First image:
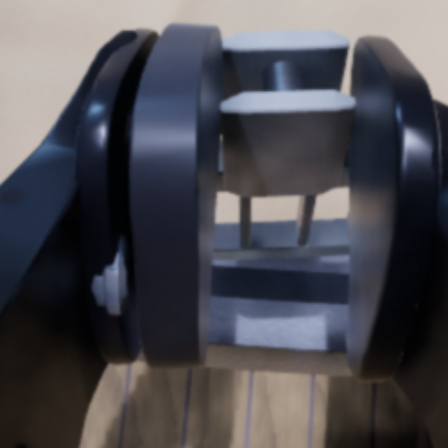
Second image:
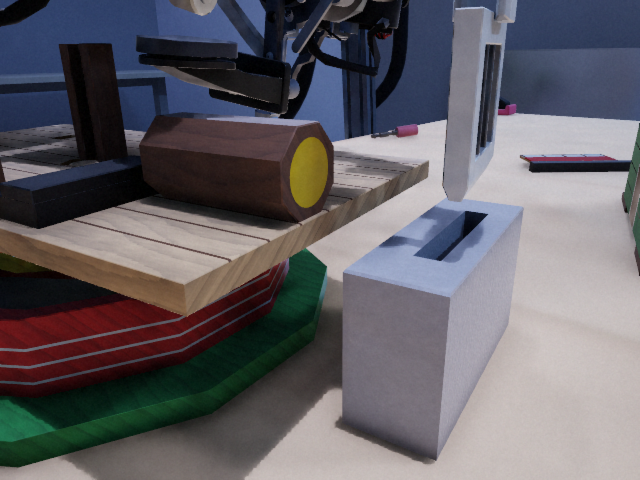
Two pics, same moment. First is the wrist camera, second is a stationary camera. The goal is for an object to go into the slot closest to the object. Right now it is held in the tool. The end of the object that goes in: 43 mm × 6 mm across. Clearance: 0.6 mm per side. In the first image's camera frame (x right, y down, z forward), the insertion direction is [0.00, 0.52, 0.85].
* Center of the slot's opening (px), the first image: [278, 285]
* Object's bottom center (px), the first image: [272, 251]
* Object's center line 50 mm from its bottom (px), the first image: [282, 129]
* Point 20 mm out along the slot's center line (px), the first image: [281, 251]
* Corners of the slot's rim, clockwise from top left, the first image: [179, 262], [379, 275], [378, 306], [176, 293]
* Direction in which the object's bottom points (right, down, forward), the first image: [-0.01, 0.52, 0.85]
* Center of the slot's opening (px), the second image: [454, 232]
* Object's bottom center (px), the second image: [469, 182]
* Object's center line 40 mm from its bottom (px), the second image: [484, 22]
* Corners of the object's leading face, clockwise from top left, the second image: [474, 167], [488, 168], [463, 203], [445, 201]
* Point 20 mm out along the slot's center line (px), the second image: [461, 161]
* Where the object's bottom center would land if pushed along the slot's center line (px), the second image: [465, 231]
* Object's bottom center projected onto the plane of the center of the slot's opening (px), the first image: [270, 274]
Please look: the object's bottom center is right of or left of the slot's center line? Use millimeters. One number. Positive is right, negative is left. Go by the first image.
-2.0
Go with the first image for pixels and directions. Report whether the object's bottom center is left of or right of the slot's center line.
Left
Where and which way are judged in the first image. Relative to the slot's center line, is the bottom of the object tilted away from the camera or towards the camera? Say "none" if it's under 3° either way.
none
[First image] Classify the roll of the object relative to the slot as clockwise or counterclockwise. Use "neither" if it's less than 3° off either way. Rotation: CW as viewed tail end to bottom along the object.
Counterclockwise
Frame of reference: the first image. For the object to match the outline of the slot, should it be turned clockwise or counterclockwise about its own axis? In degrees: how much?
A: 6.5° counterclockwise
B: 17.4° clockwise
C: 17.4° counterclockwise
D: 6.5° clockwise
D
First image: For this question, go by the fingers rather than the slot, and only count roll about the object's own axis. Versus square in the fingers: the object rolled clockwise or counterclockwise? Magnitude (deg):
Counterclockwise, 5.5°
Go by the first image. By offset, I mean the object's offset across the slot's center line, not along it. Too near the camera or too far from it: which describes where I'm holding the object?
Too far from it.
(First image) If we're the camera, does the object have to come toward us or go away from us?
toward us
